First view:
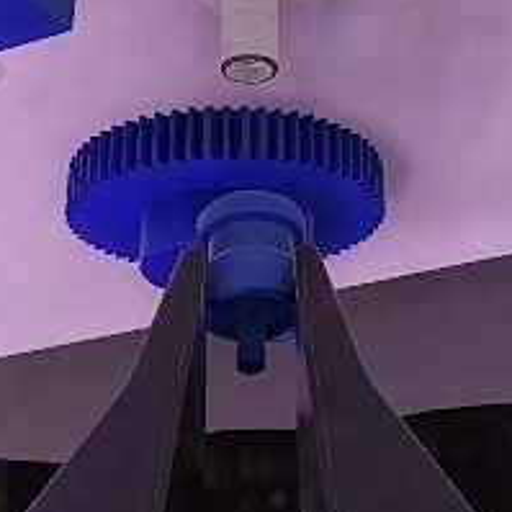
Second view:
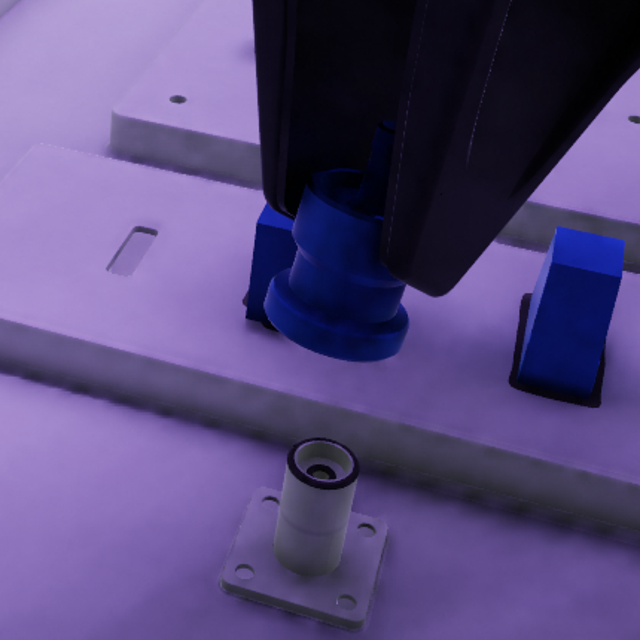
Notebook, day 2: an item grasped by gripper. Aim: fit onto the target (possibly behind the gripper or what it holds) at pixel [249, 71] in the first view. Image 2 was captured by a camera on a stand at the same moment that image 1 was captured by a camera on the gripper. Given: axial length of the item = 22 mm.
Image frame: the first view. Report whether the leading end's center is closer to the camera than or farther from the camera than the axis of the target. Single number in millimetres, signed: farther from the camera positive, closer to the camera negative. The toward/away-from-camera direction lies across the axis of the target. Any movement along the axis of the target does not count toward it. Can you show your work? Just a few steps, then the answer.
The first view: leading end at [251, 219], target at [249, 71]
The second view: leading end at [331, 326], target at [324, 460]
Let g be the gap along the axis, d the offset away from the first view's camera, and s the offset to the right in the first view
s ≈ 0.3 mm
In the first view it looks 20.5 mm out along the axis: 0.88 g + 0.47 d = 20.5
In the second view it looks 13.7 mm out along the axis: 0.74 g - 0.55 d - 0.38 s = 13.7
Solving: g = 21.4 mm, d = 3.6 mm
Final answer: 3.6
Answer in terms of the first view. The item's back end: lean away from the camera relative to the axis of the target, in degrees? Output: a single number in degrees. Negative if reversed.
-13
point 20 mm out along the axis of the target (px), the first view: [249, 201]
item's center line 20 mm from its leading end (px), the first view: [251, 351]
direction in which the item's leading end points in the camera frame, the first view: [-0.08, -0.70, 0.71]
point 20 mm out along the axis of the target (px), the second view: [350, 322]
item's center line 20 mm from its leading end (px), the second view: [390, 149]
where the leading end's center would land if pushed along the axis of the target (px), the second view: [305, 475]
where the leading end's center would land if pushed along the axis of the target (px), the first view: [251, 83]
